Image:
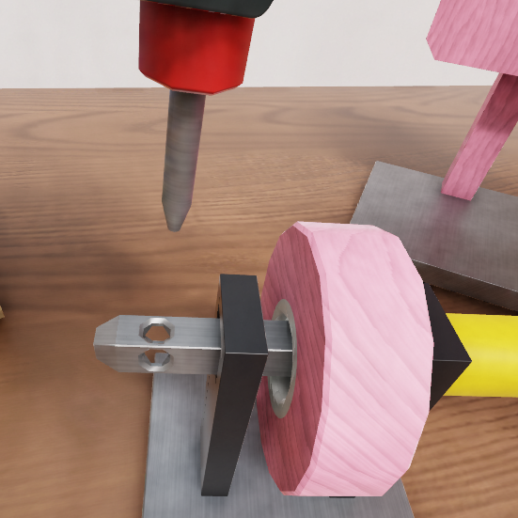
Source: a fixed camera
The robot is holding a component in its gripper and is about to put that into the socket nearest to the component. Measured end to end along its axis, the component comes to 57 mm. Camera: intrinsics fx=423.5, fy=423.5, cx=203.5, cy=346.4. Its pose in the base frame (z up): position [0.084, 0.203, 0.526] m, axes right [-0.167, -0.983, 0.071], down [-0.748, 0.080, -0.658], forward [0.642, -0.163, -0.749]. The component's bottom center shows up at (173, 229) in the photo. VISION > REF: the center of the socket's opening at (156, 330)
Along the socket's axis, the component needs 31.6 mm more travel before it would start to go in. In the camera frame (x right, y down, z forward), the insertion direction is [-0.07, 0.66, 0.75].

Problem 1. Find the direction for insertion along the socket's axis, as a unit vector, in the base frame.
[0.00, 0.00, -1.00]
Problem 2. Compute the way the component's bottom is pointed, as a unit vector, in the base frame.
[0.04, 0.07, -1.00]
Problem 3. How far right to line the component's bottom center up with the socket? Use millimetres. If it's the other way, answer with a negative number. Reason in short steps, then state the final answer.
Bottom at (173, 229), socket at (156, 330)
Gap along the axis ≈ 31.6 mm
Pushed straight in, it lands at (171, 337)
Its miss has a component of 14.7 px right
Scale that way ≈ 3.94 px/mm
Offset = 14.7 / 3.94 = 3.7 mm
Final answer: -3.7
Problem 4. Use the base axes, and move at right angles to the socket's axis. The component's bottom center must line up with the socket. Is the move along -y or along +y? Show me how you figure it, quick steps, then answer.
Move right ≈ -3.7 mm, along [-0.11, -0.99, 0.00]
Move to the far side ≈ 2.3 mm, along [0.99, -0.11, 0.00]
y: -3.7 × -0.99 + 2.3 × -0.11 = 3.4 mm
Final answer: +y
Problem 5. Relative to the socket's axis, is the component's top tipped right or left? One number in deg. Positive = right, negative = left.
4
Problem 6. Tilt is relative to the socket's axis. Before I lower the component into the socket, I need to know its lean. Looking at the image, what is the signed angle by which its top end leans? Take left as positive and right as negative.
-4°
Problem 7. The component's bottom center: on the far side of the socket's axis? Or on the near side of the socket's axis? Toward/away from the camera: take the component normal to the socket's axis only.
near side
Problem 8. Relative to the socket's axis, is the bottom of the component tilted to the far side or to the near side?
far side
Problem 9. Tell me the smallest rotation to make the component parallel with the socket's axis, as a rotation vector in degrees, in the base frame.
[-4, 2, 0]
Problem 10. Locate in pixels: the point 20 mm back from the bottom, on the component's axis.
(184, 124)
